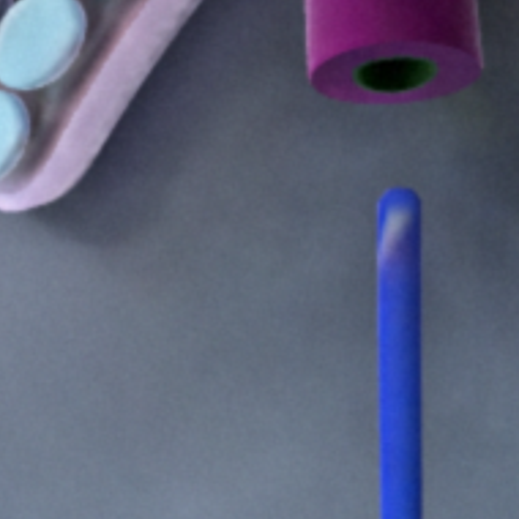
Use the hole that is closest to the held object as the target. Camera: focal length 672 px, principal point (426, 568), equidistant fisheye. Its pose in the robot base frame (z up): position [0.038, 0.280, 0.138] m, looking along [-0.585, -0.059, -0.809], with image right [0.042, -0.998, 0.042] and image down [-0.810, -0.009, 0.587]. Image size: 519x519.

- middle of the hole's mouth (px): (395, 75)
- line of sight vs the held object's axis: 76°
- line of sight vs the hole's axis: 67°
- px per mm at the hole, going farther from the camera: 3.0
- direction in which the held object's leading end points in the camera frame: [0.00, -0.95, -0.31]
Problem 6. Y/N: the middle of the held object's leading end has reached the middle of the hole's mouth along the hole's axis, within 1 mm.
no
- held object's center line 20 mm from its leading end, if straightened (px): (409, 333)
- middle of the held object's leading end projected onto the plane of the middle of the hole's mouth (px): (393, 102)
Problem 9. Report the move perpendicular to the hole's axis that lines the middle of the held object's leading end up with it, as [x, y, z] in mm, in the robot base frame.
[2.9, -0.2, 9.4]
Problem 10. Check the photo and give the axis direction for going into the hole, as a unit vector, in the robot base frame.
[0.95, 0.09, -0.29]
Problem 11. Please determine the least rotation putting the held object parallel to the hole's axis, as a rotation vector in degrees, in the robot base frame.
[1, -1, 3]
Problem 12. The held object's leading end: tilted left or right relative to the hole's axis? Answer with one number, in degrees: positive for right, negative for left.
4
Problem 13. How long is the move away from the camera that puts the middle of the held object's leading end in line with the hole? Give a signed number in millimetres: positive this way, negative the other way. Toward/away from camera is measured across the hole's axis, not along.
-9.8
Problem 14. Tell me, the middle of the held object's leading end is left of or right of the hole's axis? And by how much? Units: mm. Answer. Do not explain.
0.5 mm left
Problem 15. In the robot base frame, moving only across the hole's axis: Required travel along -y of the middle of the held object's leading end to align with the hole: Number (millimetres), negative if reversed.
0.2
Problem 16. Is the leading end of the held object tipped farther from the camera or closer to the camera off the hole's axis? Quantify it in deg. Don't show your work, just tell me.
1° farther
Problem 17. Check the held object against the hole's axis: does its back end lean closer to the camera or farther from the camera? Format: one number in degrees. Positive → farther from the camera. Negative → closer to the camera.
-1
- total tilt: 4°
